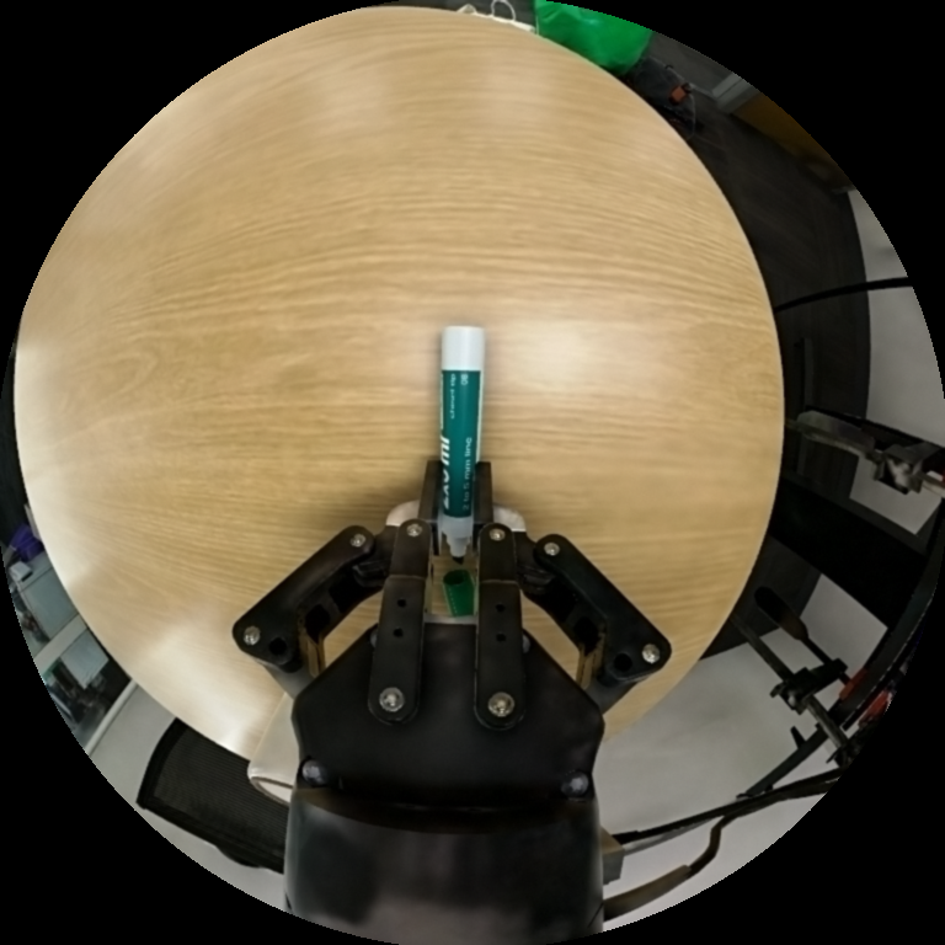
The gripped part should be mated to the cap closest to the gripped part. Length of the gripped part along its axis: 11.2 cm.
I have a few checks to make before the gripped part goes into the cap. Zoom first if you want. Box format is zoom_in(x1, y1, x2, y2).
zoom_in(380, 480, 510, 610)
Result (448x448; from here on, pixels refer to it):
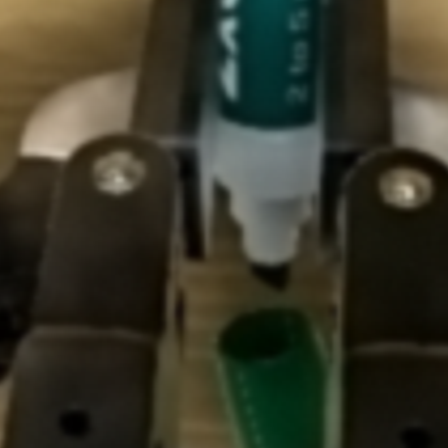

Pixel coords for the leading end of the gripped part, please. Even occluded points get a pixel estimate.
(276, 285)

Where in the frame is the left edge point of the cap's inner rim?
(220, 346)

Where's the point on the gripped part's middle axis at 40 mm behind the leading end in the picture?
(281, 37)

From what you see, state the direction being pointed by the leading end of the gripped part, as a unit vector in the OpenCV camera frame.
[-0.04, 0.95, 0.32]

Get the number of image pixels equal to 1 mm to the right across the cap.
6.6

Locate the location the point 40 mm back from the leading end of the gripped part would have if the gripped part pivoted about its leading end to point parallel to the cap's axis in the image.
(206, 43)

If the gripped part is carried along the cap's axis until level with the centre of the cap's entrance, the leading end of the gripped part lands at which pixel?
(288, 328)

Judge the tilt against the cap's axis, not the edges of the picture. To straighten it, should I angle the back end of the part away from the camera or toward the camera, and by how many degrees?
Away from the camera, 3 degrees

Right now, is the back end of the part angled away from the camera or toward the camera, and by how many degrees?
Toward the camera, 3 degrees

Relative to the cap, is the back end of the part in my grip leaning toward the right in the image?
Yes
